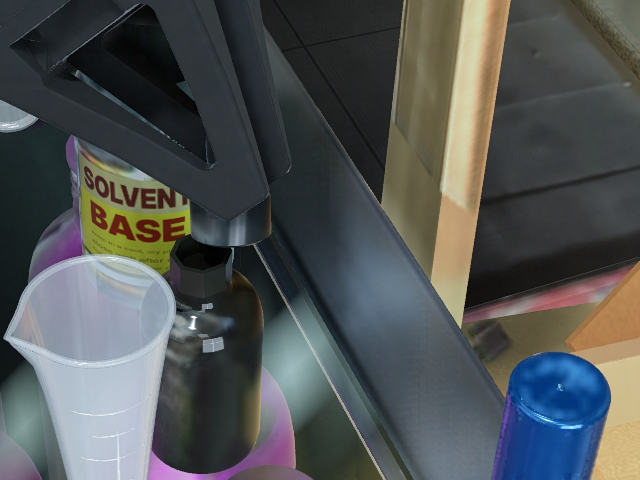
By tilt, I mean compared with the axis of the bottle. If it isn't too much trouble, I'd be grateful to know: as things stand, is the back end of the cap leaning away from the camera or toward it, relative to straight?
Away
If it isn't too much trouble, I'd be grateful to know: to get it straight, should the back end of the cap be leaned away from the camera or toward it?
Toward
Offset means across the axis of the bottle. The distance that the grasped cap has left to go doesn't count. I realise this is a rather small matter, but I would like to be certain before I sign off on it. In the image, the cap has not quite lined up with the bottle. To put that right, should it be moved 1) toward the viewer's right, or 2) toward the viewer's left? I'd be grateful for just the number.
2
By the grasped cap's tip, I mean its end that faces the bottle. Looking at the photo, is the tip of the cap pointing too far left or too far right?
It's pointing too far right.
